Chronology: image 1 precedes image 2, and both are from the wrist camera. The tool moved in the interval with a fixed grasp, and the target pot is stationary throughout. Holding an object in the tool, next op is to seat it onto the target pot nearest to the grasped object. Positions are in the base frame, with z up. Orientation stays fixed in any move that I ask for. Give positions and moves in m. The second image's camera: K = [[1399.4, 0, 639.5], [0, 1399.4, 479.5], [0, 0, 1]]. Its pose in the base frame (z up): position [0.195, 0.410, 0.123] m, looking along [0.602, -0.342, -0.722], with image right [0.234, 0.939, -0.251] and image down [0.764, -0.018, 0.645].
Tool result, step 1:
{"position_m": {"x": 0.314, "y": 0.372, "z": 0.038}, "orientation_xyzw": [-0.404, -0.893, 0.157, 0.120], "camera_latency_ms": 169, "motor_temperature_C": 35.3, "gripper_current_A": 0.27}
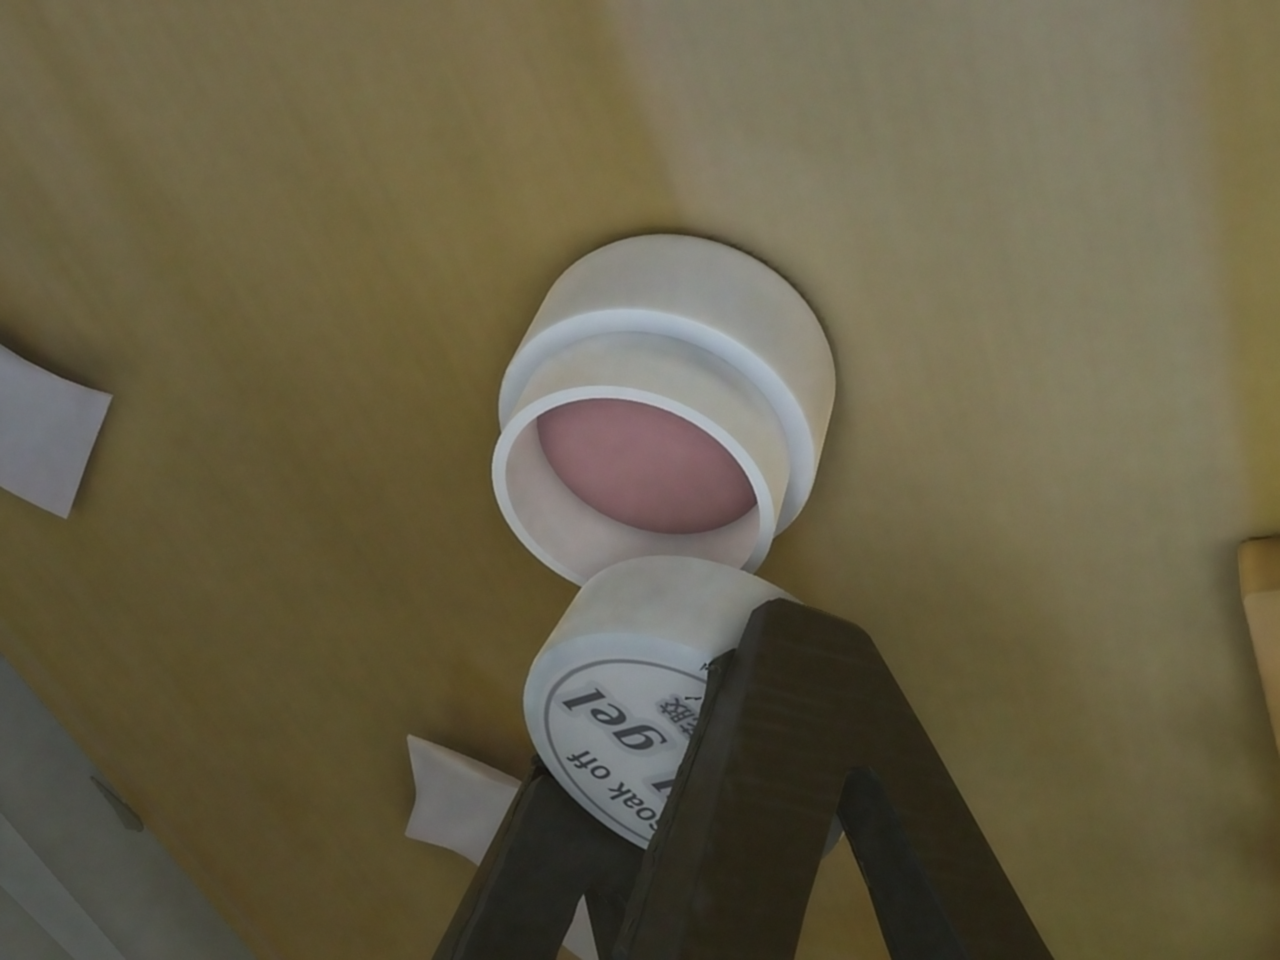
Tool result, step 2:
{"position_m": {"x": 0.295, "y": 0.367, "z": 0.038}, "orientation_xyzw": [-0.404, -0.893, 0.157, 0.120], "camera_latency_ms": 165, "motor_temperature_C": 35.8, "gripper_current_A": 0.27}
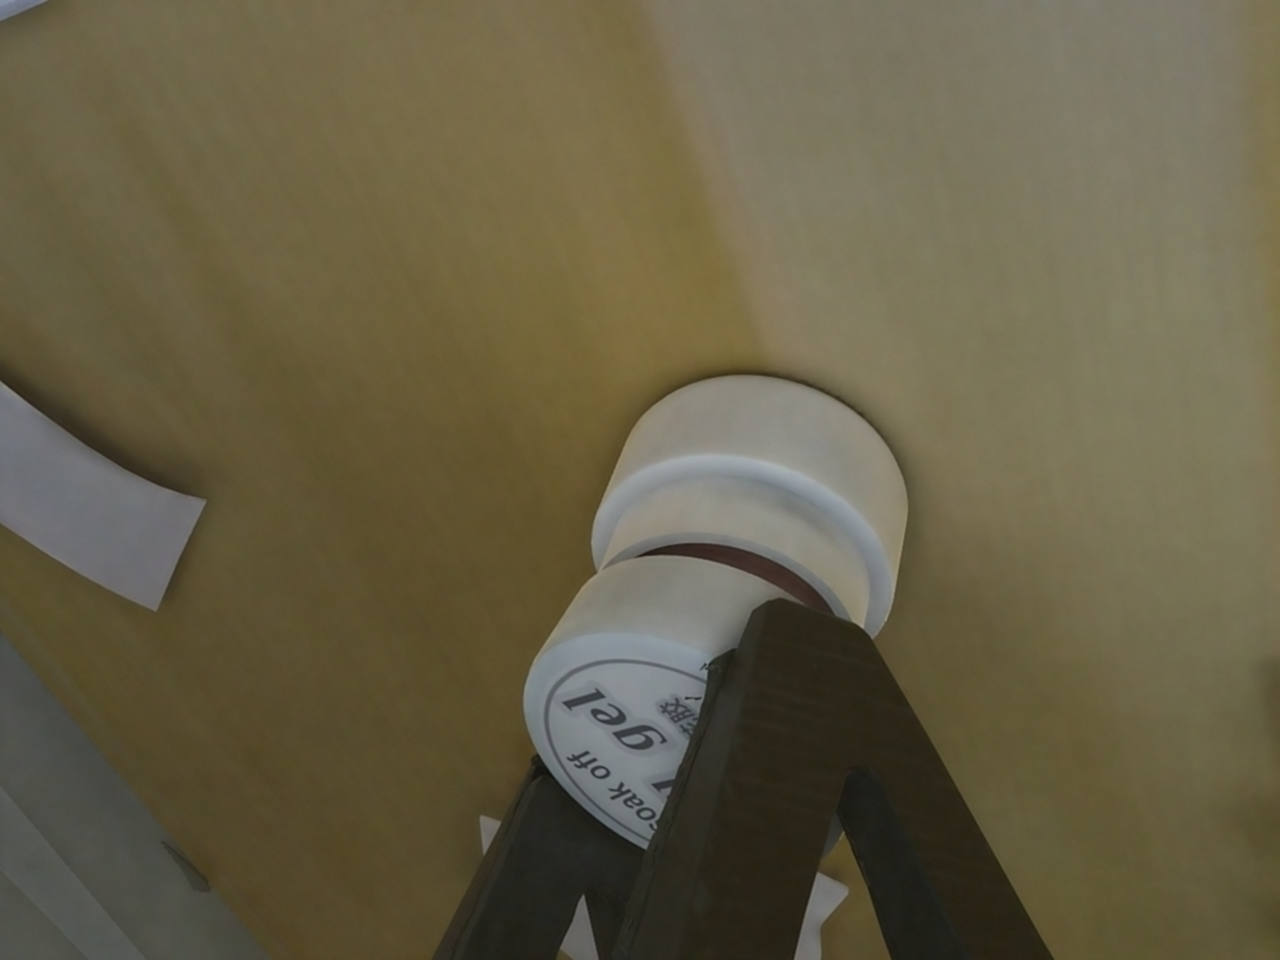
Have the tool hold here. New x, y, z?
{"x": 0.295, "y": 0.367, "z": 0.038}
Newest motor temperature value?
35.8 C
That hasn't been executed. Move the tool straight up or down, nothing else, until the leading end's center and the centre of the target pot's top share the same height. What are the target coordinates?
{"x": 0.295, "y": 0.367, "z": 0.030}
